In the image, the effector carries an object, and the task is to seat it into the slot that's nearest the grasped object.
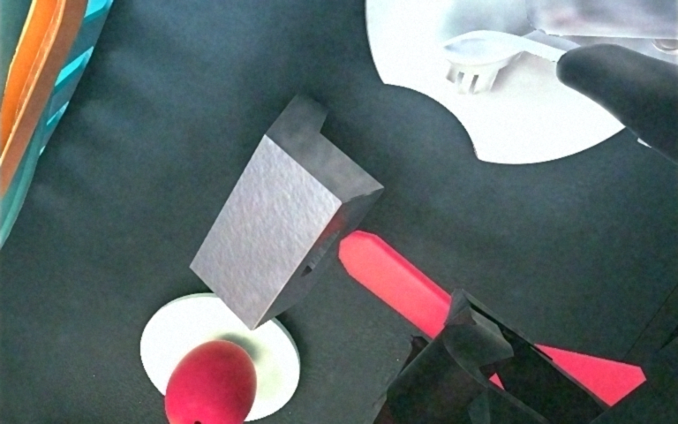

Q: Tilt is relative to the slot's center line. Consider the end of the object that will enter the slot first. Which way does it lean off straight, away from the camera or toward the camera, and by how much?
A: Away from the camera, 3°
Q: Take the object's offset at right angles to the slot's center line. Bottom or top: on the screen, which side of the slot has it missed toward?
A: top
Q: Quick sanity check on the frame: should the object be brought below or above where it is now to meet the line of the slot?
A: Below
